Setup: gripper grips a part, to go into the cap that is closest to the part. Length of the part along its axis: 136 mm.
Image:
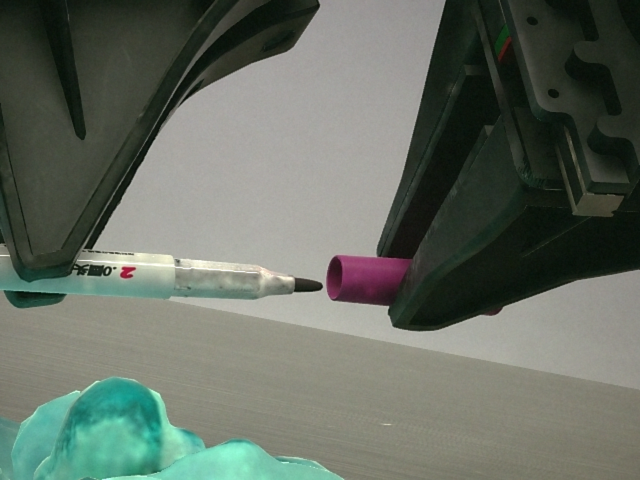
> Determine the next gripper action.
Tilt the part's tail end 3° toward the viewer, pivoting on its leading end. Shift the part 2.2 mm toward the top of the picture and 1.9 mm away from the viewer. Then slide it straight in.
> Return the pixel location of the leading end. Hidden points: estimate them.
(322, 286)
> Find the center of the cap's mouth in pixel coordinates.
(334, 277)
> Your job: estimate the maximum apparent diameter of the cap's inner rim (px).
39 px
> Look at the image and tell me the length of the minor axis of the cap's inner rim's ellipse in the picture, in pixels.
14 px
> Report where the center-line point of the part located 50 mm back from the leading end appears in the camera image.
(111, 273)
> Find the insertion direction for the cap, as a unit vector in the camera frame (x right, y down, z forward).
[0.93, 0.08, 0.36]
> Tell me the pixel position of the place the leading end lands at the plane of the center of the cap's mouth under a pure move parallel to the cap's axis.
(336, 287)
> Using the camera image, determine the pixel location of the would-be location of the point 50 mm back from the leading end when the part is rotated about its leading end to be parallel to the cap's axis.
(114, 270)
